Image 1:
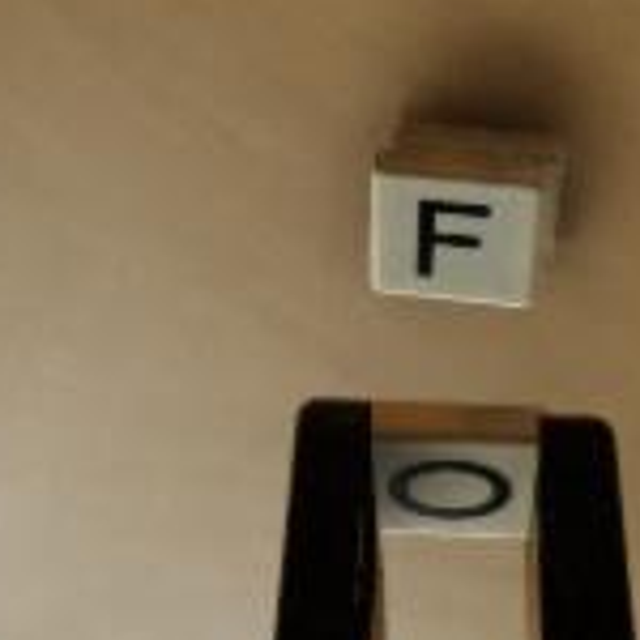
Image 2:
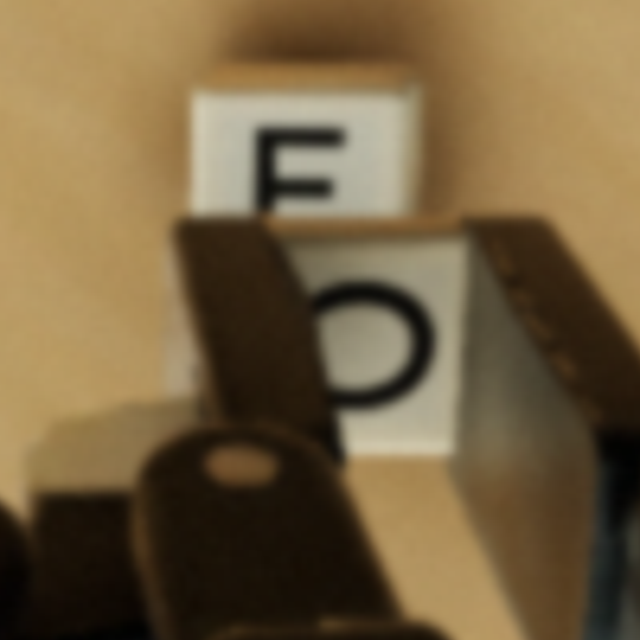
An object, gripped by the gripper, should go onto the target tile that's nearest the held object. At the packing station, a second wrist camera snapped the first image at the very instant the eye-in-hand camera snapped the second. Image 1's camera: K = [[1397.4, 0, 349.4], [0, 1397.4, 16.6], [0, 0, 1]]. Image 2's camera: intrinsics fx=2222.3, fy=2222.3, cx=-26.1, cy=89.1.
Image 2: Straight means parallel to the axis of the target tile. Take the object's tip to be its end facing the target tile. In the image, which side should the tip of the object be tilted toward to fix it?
Right
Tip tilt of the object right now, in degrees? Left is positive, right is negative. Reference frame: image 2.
+5°
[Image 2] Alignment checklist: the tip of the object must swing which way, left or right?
right
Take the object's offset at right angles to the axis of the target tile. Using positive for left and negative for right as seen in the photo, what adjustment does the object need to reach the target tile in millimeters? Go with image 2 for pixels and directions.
+2.0 mm
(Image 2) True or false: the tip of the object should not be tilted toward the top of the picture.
True
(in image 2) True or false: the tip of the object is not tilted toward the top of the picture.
False
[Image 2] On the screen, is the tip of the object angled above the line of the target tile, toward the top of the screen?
Yes
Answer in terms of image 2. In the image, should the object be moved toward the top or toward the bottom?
Top
